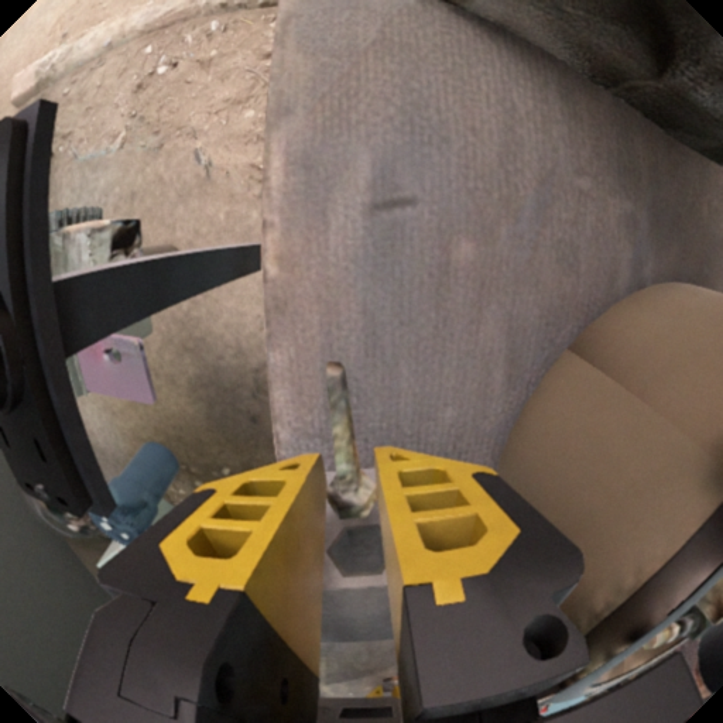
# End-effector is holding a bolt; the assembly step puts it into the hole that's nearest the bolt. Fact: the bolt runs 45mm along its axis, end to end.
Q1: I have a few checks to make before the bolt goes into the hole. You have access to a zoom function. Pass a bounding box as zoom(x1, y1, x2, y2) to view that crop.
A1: zoom(130, 270, 500, 640)
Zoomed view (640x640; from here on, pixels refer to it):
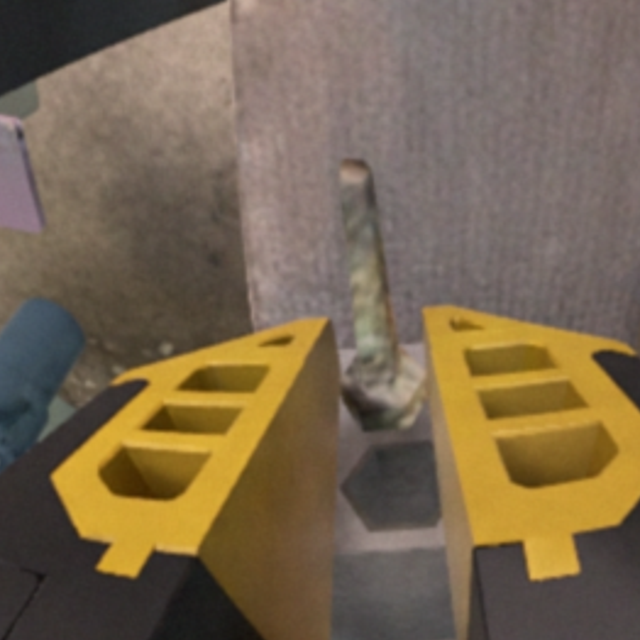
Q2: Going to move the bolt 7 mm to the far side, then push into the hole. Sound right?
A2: Not yet. That move goes the wrong way. Tilt the bolt's tail end 6° to the far side, pivoting on its leading end. Move the bolt 7 mm to the near side. Then guide it straight in.
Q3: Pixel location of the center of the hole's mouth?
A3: [400, 484]
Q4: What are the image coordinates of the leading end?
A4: [385, 399]
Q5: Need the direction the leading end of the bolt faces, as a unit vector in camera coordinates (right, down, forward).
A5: [0.11, 0.88, 0.47]
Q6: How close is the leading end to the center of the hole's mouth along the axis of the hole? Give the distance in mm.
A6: 16 mm
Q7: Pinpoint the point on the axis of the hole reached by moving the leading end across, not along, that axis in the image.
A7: [390, 428]
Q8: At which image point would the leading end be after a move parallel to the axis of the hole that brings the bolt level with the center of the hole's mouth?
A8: [395, 455]
